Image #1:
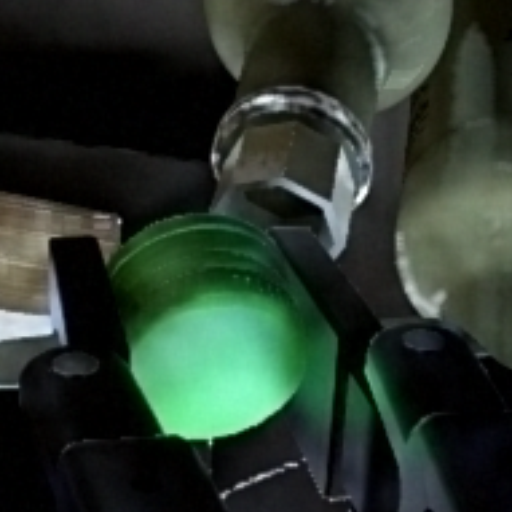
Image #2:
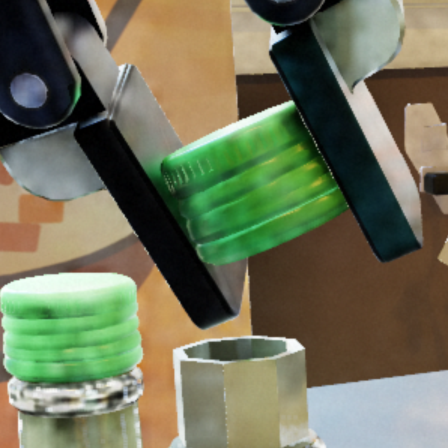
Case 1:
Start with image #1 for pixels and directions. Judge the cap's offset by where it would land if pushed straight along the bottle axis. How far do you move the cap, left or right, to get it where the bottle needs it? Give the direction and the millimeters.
9.6 mm right
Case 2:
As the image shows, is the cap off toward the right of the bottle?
No
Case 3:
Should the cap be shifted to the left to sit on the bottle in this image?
No
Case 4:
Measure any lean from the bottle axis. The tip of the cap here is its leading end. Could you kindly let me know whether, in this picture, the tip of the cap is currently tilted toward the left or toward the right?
The tip is tilted toward the left.
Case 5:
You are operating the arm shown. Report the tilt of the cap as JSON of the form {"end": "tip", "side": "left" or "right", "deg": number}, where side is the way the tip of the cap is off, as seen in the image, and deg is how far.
{"end": "tip", "side": "left", "deg": 21}
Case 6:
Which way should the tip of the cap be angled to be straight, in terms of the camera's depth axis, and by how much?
Toward the camera, 6°
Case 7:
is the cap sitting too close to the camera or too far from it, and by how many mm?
too close to the camera, 3.4 mm
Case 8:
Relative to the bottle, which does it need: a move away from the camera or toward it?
away
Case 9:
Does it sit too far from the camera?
No.
